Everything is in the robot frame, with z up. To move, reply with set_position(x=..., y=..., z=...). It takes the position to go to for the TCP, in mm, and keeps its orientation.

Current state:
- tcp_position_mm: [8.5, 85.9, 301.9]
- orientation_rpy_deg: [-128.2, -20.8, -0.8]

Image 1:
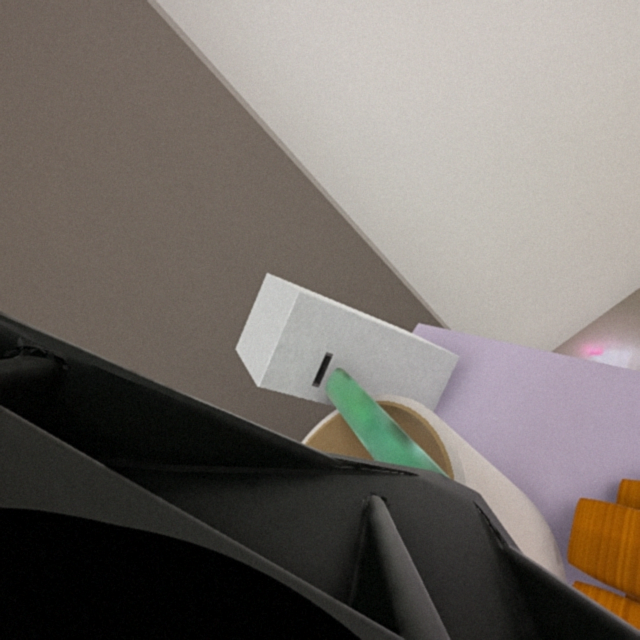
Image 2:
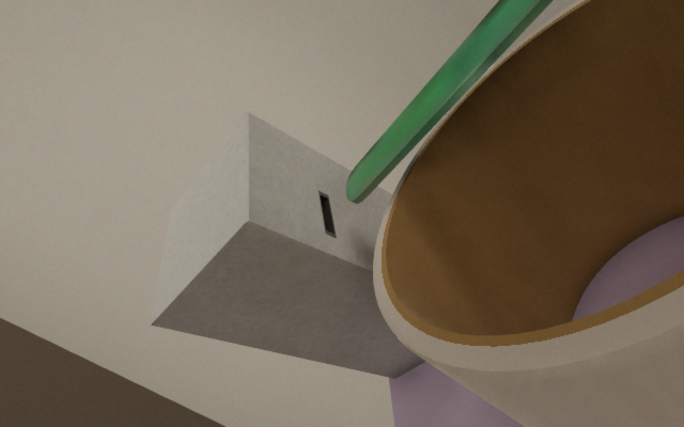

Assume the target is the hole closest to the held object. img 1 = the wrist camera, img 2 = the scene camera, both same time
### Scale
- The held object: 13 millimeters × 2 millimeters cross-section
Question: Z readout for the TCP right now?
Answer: 301.9 mm
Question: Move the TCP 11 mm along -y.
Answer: set_position(x=8.5, y=74.9, z=301.9)
